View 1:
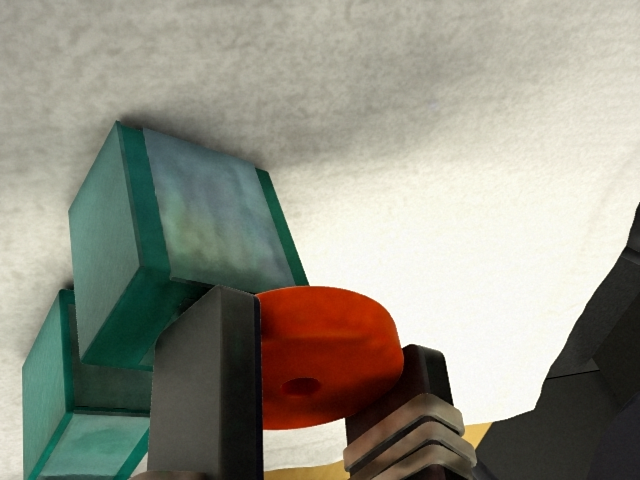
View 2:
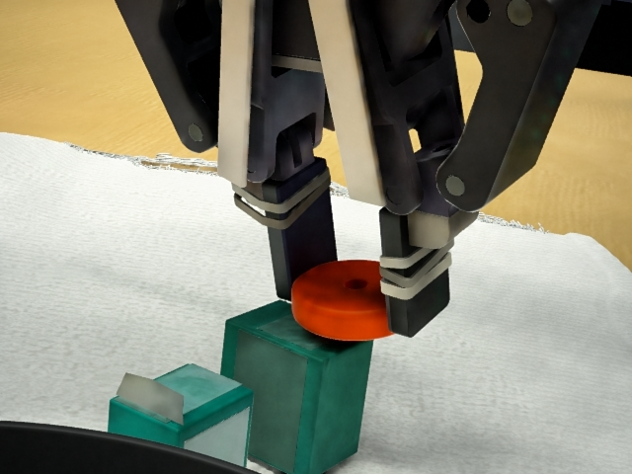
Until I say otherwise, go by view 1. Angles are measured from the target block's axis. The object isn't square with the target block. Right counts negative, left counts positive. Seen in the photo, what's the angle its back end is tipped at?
8.3°
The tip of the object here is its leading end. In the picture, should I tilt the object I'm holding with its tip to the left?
Yes
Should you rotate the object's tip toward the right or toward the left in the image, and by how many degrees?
Toward the left, 8.3°
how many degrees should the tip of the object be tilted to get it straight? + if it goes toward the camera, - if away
-4.0°
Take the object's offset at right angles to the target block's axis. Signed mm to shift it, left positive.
15.1 mm
